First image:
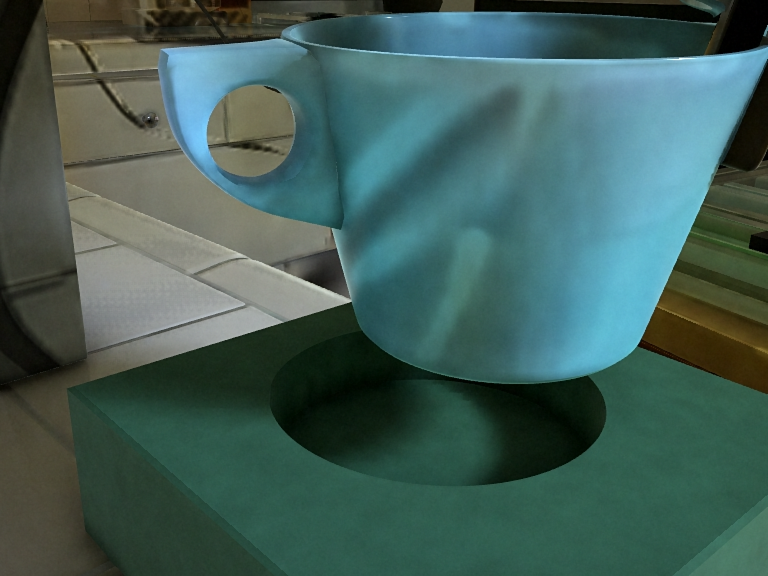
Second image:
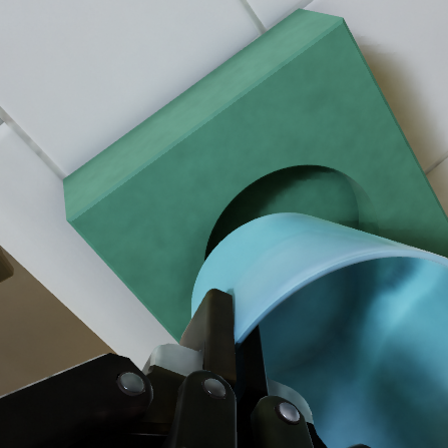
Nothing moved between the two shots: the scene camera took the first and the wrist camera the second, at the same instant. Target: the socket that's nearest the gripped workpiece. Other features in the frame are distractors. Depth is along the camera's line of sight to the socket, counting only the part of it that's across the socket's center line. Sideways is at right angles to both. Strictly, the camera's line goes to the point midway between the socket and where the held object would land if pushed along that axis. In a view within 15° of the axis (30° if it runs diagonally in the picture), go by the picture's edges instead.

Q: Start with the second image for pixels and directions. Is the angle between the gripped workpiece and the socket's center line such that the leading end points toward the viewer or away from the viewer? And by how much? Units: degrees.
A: away, 1 degree
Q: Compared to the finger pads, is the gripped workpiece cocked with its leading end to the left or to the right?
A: left
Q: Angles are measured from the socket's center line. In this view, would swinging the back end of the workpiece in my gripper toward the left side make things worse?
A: No
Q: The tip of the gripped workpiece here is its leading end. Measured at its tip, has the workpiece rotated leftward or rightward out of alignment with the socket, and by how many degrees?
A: Leftward, 2°
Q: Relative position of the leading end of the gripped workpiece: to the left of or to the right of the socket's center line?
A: left
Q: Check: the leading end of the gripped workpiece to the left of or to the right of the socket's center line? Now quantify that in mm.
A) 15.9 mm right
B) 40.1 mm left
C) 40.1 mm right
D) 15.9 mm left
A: D
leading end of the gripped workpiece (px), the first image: [496, 318]
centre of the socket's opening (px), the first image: [436, 390]
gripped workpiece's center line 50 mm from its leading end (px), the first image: [510, 106]
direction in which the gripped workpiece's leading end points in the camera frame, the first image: [-0.01, 0.92, 0.39]
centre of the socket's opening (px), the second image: [295, 253]
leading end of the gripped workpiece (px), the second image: [273, 291]
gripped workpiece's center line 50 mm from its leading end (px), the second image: [337, 374]
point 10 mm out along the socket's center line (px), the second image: [305, 265]
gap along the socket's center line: 15.1 mm
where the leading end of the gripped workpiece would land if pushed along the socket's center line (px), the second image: [260, 271]
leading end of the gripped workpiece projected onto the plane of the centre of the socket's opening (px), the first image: [491, 375]
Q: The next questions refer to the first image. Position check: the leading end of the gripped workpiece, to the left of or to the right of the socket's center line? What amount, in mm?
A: right, 13.0 mm
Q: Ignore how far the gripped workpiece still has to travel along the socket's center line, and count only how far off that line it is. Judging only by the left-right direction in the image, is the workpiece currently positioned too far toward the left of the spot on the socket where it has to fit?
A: No
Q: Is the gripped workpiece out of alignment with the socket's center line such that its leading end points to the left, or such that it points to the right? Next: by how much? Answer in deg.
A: 0 degrees
